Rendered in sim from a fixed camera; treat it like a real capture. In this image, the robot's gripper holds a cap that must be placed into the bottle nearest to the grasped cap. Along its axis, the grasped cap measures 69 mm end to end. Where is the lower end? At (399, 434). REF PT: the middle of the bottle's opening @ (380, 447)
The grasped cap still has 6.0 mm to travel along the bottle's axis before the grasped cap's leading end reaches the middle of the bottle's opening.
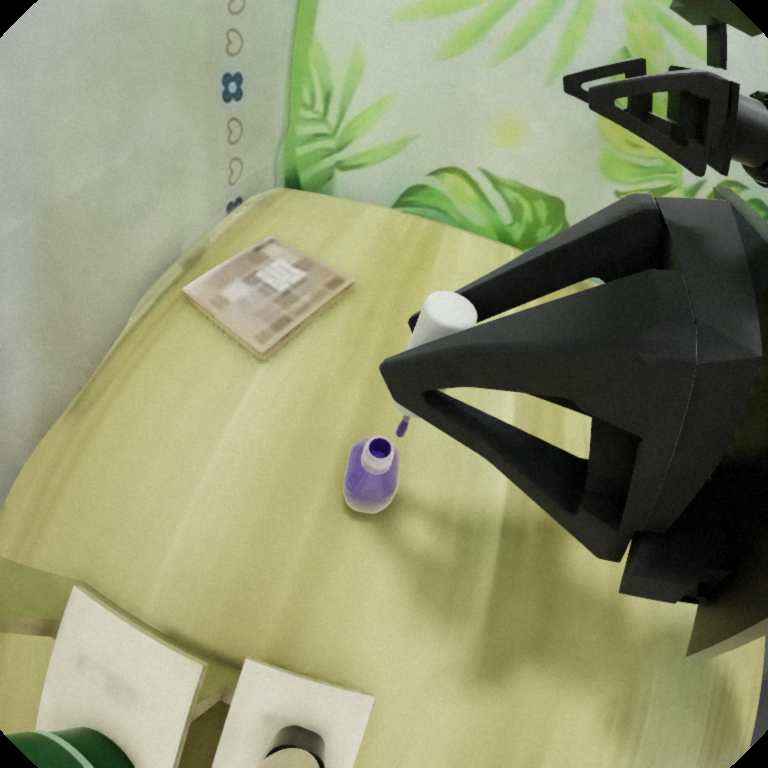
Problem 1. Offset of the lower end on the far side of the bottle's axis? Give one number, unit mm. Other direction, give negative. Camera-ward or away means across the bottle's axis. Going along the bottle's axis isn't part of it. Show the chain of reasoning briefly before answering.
Lower end at (399, 434), bottle at (380, 447)
Gap along the axis ≈ 6.0 mm
Pushed straight in, it lands at (397, 441)
Its miss has a component of 12.1 px farther from the camera
Scale that way ≈ 2.15 px/mm
Offset = 12.1 / 2.15 = 5.6 mm
Answer: +5.6
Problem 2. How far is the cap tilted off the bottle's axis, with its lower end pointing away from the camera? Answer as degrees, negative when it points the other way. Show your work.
If it were straight, the cap would be seen about 29° from end-on
It's seen about 30° from end-on
Its tail end leans 30 - 29 = 1° farther from the camera, so its lower end points closer to the camera
Answer: -1
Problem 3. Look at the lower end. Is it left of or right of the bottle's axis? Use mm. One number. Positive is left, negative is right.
-5.7
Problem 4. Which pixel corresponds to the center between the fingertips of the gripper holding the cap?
(402, 357)
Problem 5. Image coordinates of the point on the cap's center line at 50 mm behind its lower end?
(433, 354)
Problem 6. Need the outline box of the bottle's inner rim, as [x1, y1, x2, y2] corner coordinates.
[369, 438, 390, 458]
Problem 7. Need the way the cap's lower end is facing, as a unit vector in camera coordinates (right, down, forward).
[-0.16, 0.58, 0.80]
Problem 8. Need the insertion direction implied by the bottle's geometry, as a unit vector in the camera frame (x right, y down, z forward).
[-0.14, 0.58, 0.81]
